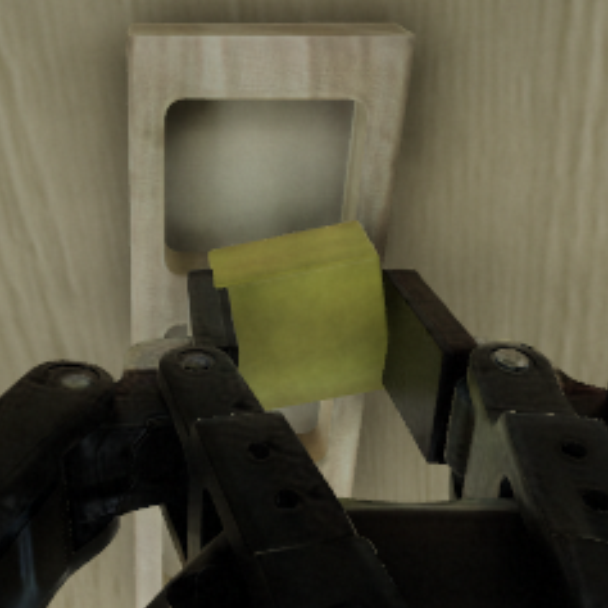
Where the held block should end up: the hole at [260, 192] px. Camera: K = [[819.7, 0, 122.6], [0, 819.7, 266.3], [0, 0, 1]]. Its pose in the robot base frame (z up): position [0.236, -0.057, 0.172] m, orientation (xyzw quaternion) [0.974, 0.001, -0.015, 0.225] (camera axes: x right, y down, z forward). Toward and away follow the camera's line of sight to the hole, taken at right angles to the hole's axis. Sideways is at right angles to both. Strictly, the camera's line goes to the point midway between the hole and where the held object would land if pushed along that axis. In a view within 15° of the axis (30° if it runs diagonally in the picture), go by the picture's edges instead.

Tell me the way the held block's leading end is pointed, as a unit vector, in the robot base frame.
[0.00, 0.01, -1.00]
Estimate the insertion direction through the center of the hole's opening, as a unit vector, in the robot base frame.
[0.00, 0.00, -1.00]
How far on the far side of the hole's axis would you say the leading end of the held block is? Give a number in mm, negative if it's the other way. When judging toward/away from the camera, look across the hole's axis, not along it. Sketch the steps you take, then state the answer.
Leading end at (292, 297), hole at (260, 192)
Gap along the axis ≈ 3.0 mm
Pushed straight in, it lands at (290, 291)
Its miss has a component of 103.0 px away from the camera
Scale that way ≈ 4.28 px/mm
Offset = 103.0 / 4.28 = 24.1 mm
Answer: 24.1
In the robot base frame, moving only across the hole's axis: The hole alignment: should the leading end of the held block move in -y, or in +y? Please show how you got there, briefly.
Move right ≈ 0.6 mm, along [0.93, 0.36, 0.00]
Move away from the camera ≈ -24.0 mm, along [0.36, -0.93, 0.00]
y: 0.6 × 0.36 + -24.0 × -0.93 = 22.5 mm
Answer: +y
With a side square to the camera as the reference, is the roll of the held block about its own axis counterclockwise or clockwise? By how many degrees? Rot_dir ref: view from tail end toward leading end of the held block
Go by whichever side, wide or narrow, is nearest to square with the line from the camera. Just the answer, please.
Clockwise, 7°
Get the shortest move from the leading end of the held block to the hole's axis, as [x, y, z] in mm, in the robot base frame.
[-8.0, 22.7, 0.0]
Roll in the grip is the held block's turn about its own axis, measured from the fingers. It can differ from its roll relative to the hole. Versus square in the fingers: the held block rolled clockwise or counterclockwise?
Counterclockwise
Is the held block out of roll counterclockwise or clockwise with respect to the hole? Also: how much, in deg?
Counterclockwise, 14°
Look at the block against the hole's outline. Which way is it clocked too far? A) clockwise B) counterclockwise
B
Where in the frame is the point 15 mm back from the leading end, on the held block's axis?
(305, 334)
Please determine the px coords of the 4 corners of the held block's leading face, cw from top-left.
(206, 249), (358, 217), (374, 343), (233, 370)
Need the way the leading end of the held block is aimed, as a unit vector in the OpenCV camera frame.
[0.03, -0.44, 0.90]
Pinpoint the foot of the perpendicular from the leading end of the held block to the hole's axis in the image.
(262, 197)
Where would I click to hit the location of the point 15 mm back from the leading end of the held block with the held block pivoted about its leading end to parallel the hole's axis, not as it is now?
(304, 333)
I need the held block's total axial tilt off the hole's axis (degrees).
0°
